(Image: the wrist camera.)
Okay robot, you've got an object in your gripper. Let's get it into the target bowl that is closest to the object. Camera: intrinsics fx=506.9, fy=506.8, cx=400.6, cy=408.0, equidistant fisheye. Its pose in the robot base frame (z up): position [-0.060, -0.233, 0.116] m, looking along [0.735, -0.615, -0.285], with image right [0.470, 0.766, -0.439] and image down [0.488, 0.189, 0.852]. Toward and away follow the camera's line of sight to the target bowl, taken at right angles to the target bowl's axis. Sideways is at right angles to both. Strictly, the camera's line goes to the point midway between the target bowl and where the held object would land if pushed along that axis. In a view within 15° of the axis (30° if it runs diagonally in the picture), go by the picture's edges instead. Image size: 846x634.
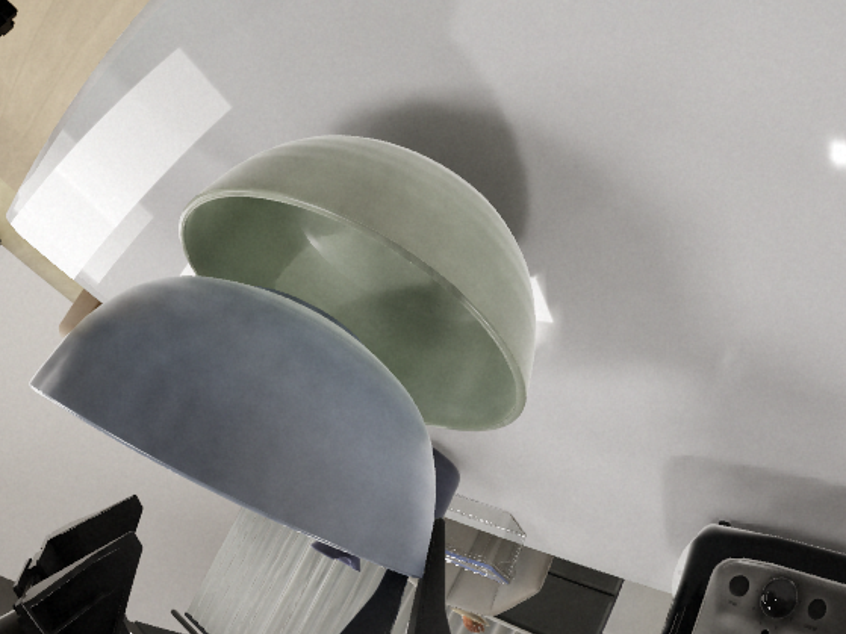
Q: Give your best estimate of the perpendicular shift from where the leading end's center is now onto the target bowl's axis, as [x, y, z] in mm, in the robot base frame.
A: [8.4, 8.3, 0.0]
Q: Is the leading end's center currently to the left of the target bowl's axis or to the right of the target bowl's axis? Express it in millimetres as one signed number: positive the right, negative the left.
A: -11.7
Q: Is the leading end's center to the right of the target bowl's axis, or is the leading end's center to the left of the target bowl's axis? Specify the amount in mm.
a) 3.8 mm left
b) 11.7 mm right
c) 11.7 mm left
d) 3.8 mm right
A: c
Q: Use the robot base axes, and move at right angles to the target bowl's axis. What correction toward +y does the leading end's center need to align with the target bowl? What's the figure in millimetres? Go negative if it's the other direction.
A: +8.3
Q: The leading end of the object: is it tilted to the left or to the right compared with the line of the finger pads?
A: Right
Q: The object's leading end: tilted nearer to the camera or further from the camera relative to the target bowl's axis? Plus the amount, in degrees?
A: Further, 2°
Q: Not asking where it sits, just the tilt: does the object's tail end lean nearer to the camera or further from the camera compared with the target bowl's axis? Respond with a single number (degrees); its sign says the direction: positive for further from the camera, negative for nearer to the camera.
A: -2
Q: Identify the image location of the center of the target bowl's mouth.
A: (339, 333)
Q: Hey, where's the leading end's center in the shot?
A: (300, 332)
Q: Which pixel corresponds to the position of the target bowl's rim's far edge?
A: (310, 373)
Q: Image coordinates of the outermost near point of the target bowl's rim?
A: (401, 253)
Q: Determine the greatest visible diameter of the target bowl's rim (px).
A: 377 px
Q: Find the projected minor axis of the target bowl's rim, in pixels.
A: 150 px
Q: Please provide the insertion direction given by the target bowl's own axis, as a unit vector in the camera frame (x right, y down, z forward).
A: [0.44, -0.85, 0.28]
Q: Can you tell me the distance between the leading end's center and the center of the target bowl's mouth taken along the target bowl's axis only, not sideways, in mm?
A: 6.2 mm
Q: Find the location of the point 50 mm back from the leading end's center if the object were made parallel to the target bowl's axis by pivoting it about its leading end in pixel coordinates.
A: (222, 464)
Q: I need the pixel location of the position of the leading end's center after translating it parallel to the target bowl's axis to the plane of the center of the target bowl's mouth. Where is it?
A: (309, 317)
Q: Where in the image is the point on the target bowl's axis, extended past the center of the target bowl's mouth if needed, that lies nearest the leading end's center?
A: (330, 349)
